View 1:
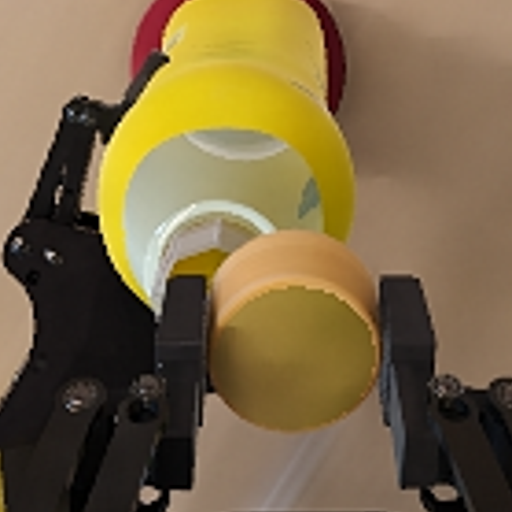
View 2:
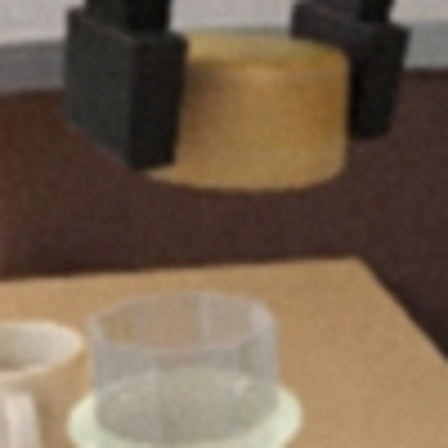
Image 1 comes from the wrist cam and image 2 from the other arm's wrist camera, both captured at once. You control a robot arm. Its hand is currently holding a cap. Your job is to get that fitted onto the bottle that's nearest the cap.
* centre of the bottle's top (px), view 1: (213, 301)
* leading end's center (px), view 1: (292, 305)
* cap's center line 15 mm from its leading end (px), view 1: (294, 354)
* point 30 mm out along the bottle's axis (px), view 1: (203, 380)
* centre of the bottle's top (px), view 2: (180, 319)
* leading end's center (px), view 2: (233, 159)
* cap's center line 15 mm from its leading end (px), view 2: (238, 55)
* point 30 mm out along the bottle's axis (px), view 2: (168, 93)
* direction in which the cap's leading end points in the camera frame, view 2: [-0.04, 0.92, 0.40]
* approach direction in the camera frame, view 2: [0.04, 0.95, 0.32]
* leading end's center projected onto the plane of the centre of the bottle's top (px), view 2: (237, 282)
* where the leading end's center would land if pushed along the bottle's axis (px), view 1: (290, 263)
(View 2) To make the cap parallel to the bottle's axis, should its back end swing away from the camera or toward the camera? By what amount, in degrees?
away, 5.1°
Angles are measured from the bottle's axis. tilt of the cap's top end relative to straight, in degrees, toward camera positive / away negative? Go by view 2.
+5.1°
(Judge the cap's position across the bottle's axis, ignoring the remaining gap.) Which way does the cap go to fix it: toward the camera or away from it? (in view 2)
Toward the camera, 15.7 mm.
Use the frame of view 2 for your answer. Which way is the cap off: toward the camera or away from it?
Away from the camera, 15.7 mm.
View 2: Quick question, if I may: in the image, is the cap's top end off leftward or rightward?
It is off 4.3° rightward.
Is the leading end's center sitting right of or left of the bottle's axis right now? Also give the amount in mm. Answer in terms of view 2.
right, 8.3 mm
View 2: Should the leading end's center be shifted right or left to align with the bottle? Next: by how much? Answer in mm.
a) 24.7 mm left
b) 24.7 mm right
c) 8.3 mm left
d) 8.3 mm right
c
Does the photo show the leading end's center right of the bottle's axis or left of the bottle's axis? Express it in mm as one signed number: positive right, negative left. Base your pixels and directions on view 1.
15.5
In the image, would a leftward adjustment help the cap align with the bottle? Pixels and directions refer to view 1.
Yes
